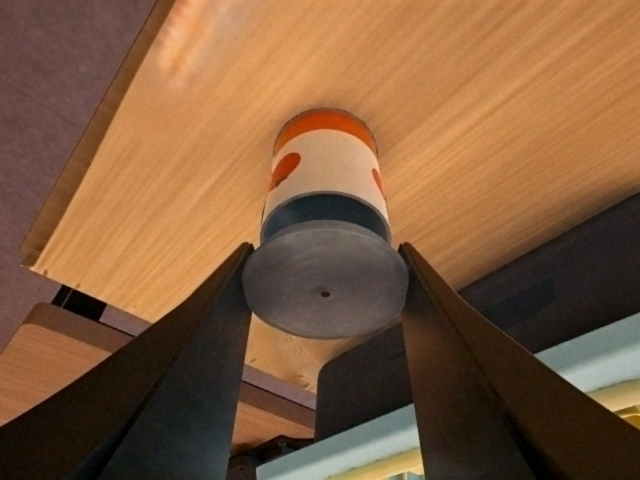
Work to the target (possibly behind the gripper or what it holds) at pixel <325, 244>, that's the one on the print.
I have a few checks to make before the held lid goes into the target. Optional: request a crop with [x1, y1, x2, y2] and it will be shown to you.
[160, 100, 440, 380]
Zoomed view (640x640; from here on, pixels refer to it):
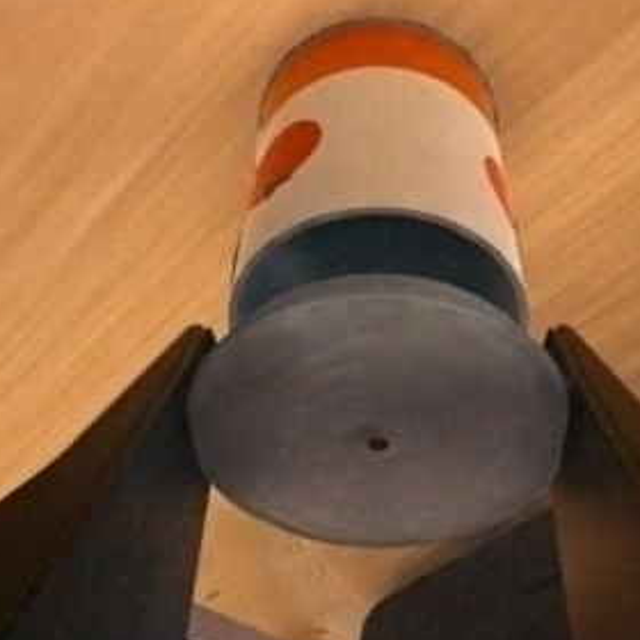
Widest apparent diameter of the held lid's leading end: 331 px
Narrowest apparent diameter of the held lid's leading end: 224 px
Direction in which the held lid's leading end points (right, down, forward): [0.02, -0.68, 0.73]
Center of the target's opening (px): [378, 329]
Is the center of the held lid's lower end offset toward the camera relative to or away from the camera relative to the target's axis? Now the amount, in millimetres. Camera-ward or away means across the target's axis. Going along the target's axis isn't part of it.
Toward, 7.5 mm
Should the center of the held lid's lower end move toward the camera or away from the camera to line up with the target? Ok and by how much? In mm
Away, 7.5 mm
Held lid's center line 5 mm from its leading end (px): [377, 429]
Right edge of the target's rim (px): [521, 329]
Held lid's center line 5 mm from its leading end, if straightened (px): [378, 429]
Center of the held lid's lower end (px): [378, 398]
